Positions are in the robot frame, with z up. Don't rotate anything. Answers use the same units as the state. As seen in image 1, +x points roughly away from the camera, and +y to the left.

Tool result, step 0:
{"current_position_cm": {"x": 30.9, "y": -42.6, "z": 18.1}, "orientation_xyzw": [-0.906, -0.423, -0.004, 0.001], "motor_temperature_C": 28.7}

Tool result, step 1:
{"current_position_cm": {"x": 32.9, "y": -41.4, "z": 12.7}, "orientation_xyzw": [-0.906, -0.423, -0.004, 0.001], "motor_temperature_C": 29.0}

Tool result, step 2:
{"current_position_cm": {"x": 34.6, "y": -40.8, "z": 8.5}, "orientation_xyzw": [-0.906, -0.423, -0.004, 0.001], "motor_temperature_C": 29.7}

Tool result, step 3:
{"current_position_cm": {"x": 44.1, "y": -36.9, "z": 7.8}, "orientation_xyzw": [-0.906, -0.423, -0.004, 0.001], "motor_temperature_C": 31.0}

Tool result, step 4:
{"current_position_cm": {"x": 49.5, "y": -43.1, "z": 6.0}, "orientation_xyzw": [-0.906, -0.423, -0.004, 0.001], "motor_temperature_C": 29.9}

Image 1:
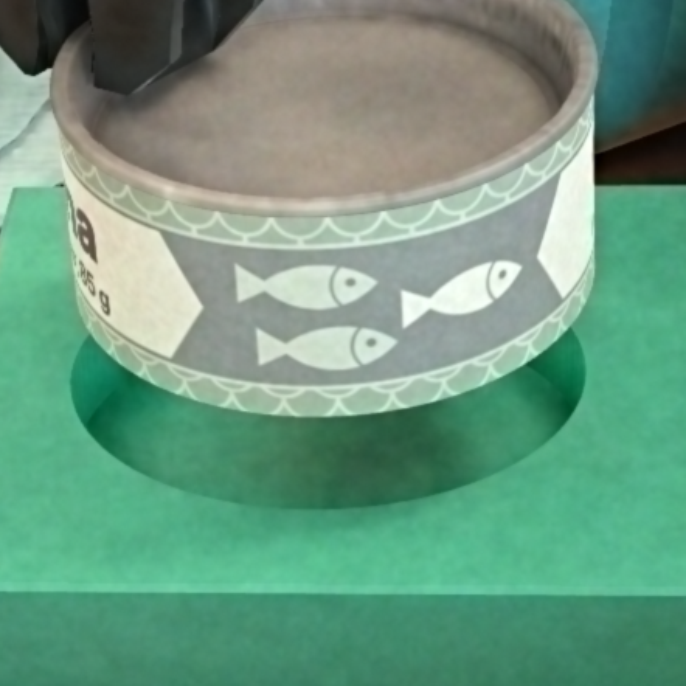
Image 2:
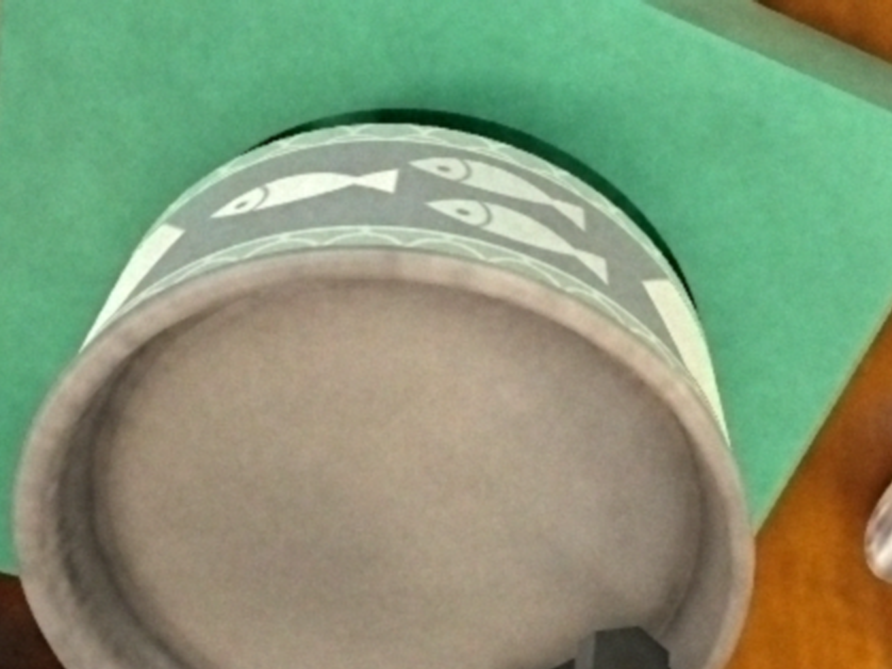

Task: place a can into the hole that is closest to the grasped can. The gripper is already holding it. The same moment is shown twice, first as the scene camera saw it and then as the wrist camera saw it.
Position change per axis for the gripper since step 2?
{"x": 14.9, "y": -2.3, "z": -2.5}

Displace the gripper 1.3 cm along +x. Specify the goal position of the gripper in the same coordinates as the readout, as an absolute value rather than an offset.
{"x": 50.8, "y": -43.1, "z": 6.0}

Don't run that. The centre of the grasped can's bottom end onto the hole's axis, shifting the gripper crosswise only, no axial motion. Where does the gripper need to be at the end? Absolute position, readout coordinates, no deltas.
{"x": 50.1, "y": -43.0, "z": 6.0}
